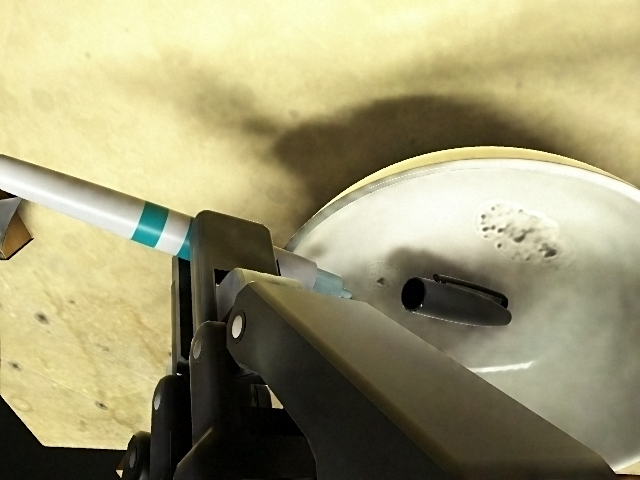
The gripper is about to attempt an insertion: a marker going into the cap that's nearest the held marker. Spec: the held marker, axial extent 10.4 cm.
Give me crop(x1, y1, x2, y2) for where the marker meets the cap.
crop(220, 220, 460, 460)
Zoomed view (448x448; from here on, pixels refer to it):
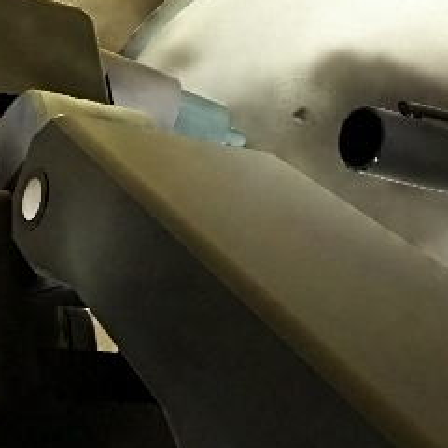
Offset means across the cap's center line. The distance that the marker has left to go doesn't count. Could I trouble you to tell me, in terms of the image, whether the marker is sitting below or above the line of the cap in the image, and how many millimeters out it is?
Below, 5.3 mm
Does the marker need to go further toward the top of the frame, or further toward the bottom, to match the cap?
Further toward the top
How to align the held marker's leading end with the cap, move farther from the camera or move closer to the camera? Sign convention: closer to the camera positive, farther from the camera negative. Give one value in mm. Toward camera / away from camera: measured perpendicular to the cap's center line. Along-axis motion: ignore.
2.5
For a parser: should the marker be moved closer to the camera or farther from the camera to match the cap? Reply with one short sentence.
It should be moved closer to the camera.
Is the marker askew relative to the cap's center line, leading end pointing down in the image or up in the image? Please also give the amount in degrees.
Down, 5.4°
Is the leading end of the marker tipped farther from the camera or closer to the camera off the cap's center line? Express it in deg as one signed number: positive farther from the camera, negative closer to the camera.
-5.9
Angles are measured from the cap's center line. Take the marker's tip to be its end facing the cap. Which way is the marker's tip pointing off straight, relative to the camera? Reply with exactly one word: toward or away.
toward
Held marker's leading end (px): [244, 140]
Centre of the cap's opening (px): [360, 137]
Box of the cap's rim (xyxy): [340, 108, 381, 166]
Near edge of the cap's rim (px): [380, 142]
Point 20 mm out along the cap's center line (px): [275, 116]
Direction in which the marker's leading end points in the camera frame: [0.85, 0.33, 0.41]
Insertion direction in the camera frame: [0.82, 0.24, 0.51]
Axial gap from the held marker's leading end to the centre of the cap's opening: 23.3 mm
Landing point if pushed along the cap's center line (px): [344, 163]
